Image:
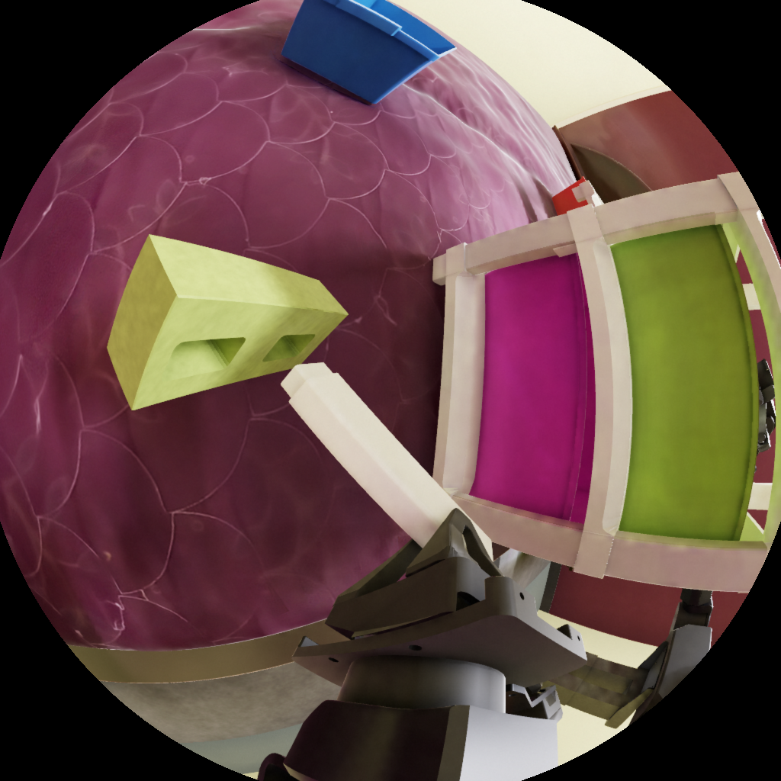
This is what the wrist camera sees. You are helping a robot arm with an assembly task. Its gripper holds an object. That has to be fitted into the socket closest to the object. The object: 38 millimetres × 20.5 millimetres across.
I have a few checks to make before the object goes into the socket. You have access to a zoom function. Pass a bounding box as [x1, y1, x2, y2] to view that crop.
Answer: [170, 290, 480, 600]
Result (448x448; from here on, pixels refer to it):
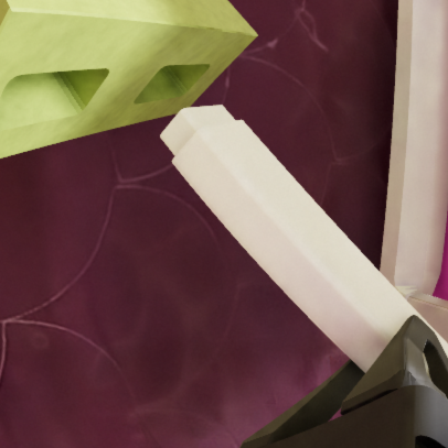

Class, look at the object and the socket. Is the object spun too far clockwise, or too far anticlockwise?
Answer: clockwise

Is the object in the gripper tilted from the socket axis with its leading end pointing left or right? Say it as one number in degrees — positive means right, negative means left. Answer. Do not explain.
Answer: -1.1

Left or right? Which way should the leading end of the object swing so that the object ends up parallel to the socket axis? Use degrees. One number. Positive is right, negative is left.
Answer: 1.1

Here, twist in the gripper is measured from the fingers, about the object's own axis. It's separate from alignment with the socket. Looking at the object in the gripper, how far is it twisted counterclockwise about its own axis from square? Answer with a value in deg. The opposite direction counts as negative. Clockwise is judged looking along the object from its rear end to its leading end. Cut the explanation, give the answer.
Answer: -2.8

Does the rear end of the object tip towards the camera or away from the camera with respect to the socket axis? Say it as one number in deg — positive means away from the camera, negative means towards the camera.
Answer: -4.1

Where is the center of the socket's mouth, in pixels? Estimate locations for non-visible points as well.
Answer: [174, 82]

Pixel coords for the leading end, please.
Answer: [192, 119]

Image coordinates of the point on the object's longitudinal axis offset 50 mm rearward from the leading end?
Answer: [272, 212]

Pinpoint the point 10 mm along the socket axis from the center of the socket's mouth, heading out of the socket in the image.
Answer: [188, 100]

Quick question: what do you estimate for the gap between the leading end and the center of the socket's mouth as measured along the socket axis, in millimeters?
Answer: 18.0 mm

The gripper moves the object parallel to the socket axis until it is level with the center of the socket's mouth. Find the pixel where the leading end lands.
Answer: [167, 87]

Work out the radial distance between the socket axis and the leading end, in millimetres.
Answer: 3.5 mm
